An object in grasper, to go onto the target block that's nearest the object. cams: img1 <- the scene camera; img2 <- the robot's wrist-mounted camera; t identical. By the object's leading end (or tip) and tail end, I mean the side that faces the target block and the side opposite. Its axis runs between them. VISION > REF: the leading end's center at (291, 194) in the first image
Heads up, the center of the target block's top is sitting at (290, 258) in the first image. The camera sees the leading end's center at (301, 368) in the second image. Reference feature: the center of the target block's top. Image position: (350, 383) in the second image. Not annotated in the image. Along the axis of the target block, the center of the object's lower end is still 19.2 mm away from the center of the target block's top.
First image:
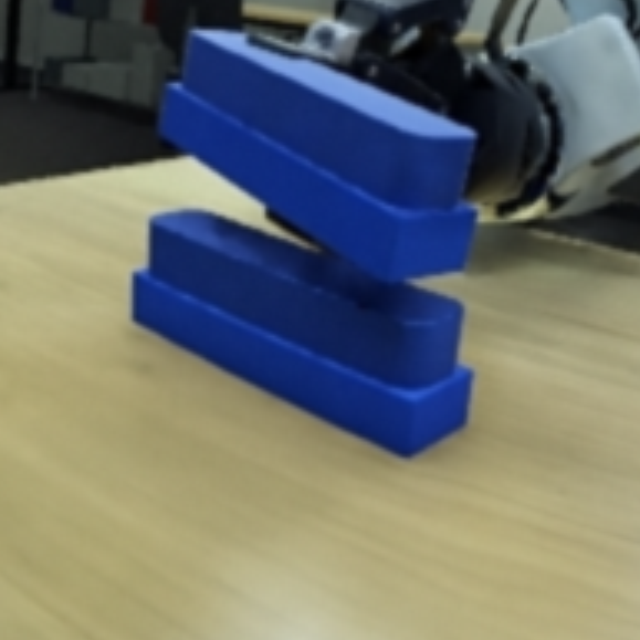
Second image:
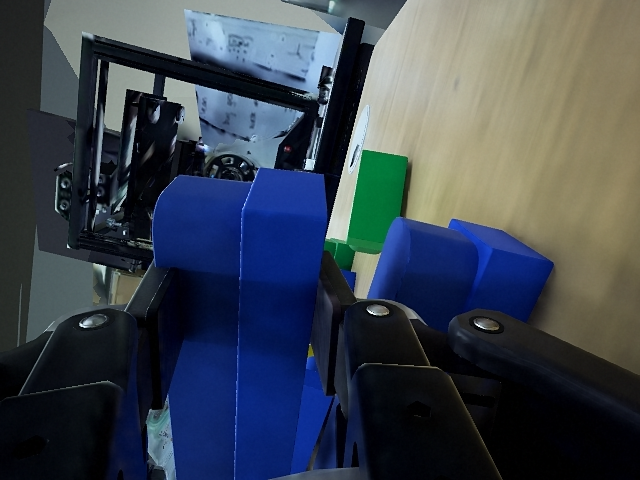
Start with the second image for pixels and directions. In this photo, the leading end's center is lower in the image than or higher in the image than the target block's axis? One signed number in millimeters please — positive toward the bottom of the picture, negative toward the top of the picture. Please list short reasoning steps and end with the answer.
Leading end at (301, 368), target block at (350, 383)
Gap along the axis ≈ 19.2 mm
Pushed straight on, it lands at (355, 379)
Its miss has a component of 5.5 px toward the top of the picture
Scale that way ≈ 3.04 px/mm
Offset = 5.5 / 3.04 = 1.8 mm
Answer: -1.8
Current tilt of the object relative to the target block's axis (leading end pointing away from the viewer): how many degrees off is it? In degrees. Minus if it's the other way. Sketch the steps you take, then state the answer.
If it were straight, the object would be seen about 83° from end-on
It's seen about 87° from end-on
Its tail end leans 87 - 83 = 4° away from the viewer, so its leading end points toward the viewer
Answer: -4
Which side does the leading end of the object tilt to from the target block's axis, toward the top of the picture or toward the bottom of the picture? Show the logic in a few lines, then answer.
Leading end at (301, 368)
30 mm back along its center line: (210, 362)
If it were straight, that would be at (211, 352)
The difference has a component of 10.2 px toward the bottom of the picture
At about 3.23 px/mm, that's 10.2 / 3.23 = 3.2 mm
Its tail end leans asin(3.2 / 30) = 6° that way, so its leading end points toward the top of the picture
Answer: Up
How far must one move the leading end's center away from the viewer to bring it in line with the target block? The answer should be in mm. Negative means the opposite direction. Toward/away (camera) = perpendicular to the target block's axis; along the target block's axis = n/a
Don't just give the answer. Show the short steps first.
The second image: leading end at (301, 368), target block at (350, 383)
The first image: leading end at (291, 194), target block at (290, 258)
Let g be the gap along the axis, d the offset away from the second image's camera, and s the offset downward in the second image
s ≈ -1.8 mm
In the second image it looks 17.0 mm out along the axis: 0.97 g + 0.25 d = 17.0
In the first image it looks 20.3 mm out along the axis: 0.95 g - 0.31 d - 0.03 s = 20.3
Solving: g = 19.2 mm, d = -6.5 mm
Answer: 6.5
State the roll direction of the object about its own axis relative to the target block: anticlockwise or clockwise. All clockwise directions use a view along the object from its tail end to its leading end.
Clockwise
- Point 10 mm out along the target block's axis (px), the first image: (292, 228)
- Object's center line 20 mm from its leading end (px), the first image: (303, 135)
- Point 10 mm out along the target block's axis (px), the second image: (323, 378)
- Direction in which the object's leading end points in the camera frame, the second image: [0.99, 0.10, 0.08]
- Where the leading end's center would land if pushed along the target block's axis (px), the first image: (286, 251)
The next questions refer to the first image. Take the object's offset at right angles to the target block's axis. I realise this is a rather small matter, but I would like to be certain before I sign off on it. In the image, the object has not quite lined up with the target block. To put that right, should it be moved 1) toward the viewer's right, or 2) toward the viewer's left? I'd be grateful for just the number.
1
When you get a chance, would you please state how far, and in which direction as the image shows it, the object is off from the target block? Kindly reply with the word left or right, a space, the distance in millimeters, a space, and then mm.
left 1.2 mm
